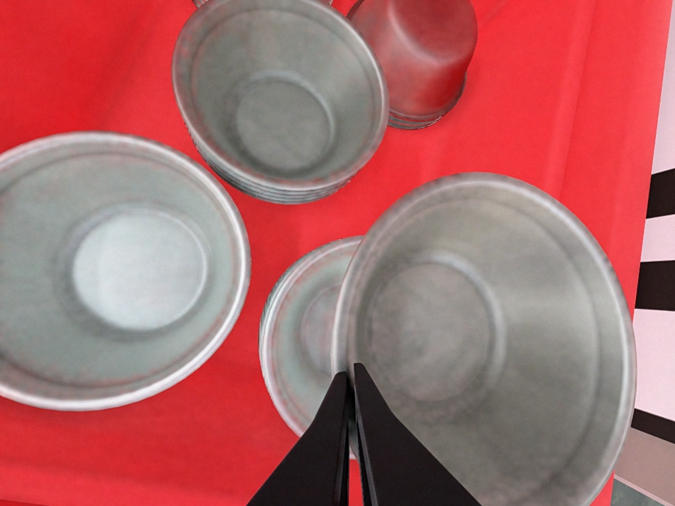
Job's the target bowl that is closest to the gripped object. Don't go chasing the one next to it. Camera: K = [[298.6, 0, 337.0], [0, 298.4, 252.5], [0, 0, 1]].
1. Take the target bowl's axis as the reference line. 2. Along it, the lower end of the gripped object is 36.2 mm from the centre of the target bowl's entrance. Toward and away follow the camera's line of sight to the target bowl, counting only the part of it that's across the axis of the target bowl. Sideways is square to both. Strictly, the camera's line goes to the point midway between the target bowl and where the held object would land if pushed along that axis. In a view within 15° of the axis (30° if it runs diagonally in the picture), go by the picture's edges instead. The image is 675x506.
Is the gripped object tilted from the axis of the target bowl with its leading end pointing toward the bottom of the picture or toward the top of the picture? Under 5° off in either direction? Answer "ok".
ok

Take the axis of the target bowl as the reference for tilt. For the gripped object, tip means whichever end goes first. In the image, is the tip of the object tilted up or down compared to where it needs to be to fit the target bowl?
down

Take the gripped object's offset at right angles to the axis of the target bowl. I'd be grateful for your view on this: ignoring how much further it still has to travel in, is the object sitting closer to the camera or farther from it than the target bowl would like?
farther

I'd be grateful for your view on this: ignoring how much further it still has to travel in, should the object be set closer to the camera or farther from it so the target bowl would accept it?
closer

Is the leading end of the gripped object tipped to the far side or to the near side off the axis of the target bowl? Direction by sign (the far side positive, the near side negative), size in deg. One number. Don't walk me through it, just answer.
1
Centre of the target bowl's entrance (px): [375, 342]
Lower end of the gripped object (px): [431, 329]
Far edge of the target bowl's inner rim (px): [457, 371]
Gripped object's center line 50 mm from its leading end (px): [497, 342]
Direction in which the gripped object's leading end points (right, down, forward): [-0.26, 0.14, 0.96]
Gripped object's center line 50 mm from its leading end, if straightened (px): [498, 347]
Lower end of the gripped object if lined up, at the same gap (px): [400, 355]
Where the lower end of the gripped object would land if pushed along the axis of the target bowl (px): [402, 322]
